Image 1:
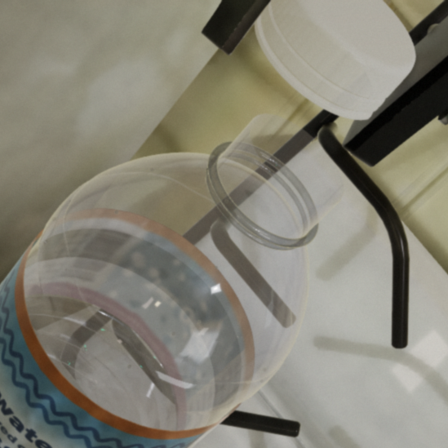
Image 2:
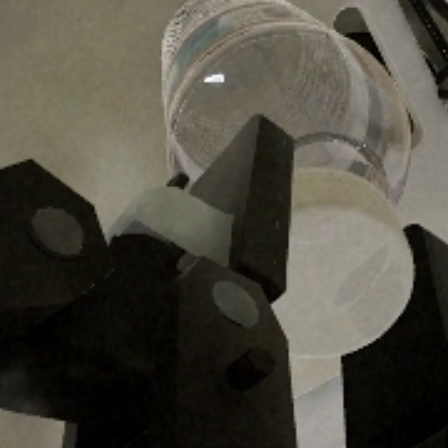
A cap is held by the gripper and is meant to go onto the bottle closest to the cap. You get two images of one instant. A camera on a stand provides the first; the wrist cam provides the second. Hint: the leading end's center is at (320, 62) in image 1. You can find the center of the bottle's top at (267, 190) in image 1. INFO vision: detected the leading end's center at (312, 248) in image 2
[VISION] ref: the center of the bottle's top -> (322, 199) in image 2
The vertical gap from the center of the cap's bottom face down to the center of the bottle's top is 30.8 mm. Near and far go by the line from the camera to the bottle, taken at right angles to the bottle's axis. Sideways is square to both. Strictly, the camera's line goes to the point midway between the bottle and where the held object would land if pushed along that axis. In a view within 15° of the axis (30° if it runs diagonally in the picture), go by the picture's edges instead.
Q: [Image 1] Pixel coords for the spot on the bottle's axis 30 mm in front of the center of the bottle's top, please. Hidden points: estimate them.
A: (358, 95)
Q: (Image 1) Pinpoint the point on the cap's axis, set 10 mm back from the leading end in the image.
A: (351, 23)
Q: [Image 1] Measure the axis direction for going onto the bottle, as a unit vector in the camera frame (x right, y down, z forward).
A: [-0.67, 0.58, 0.47]
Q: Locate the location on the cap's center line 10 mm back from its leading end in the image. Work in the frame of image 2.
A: (320, 279)
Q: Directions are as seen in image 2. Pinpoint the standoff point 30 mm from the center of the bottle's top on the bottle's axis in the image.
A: (364, 264)
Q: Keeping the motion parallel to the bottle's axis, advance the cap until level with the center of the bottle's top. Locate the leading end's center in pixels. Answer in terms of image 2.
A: (279, 182)
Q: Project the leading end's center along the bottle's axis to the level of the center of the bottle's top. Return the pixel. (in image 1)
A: (228, 166)
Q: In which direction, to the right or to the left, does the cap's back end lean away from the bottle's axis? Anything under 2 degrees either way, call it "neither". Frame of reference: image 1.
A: Left
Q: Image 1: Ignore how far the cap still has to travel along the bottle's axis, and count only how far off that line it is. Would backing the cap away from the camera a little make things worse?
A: No
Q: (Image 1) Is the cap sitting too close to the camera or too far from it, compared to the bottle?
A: Too close
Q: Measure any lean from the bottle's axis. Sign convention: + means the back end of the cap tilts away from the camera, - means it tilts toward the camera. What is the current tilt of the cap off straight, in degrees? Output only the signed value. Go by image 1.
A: -6
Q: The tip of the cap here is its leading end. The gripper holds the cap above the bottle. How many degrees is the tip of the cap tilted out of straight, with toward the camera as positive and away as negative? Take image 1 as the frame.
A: -6°
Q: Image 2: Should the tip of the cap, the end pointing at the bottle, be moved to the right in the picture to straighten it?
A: No
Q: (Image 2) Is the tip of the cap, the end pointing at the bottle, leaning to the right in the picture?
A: Yes
